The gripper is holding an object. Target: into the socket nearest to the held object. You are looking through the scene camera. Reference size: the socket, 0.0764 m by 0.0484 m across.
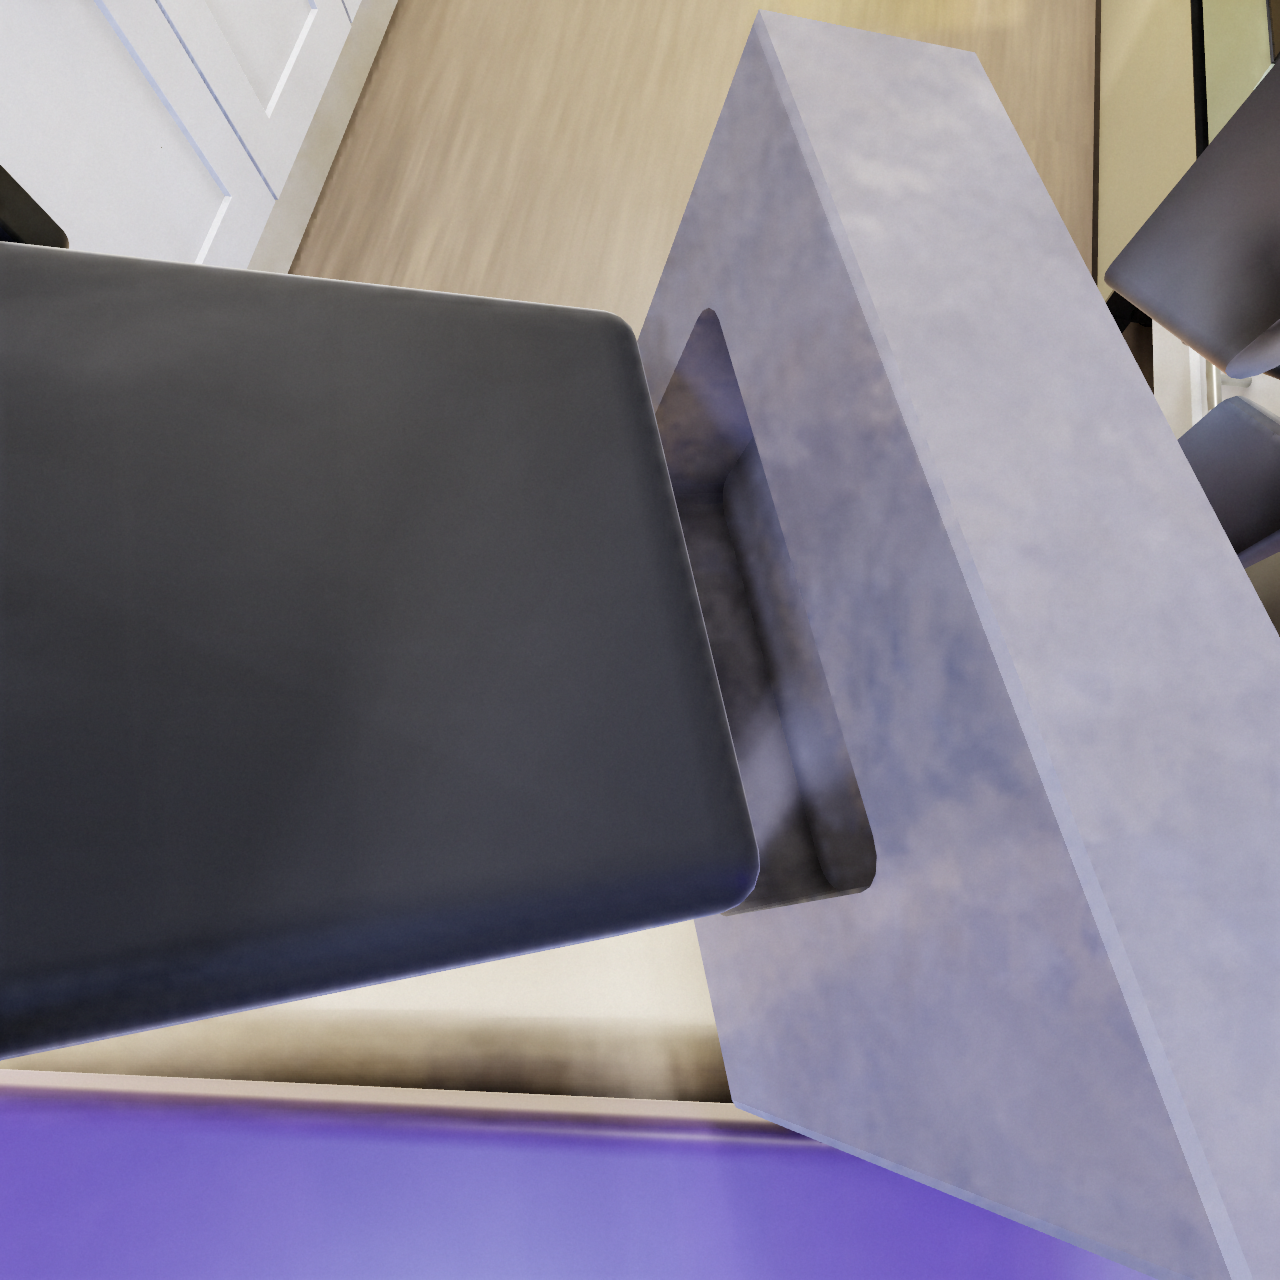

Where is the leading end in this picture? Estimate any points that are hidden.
x=637, y=635

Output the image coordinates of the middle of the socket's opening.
x=712, y=628

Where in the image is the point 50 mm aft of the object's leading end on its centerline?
x=231, y=656

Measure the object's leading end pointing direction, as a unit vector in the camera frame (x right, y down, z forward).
[0.93, -0.05, 0.37]

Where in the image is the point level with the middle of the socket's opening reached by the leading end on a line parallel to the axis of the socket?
x=711, y=629

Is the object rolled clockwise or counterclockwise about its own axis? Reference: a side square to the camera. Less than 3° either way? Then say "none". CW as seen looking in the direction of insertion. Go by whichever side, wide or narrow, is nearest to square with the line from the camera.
Counterclockwise

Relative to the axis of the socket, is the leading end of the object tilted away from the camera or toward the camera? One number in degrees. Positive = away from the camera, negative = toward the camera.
2.7

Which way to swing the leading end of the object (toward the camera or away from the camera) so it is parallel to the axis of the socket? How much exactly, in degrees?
Toward, 2.7°

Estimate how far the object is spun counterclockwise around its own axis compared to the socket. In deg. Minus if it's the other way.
0.6

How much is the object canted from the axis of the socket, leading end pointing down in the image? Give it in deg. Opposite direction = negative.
2.0

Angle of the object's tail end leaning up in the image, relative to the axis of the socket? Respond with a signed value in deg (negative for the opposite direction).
2.0
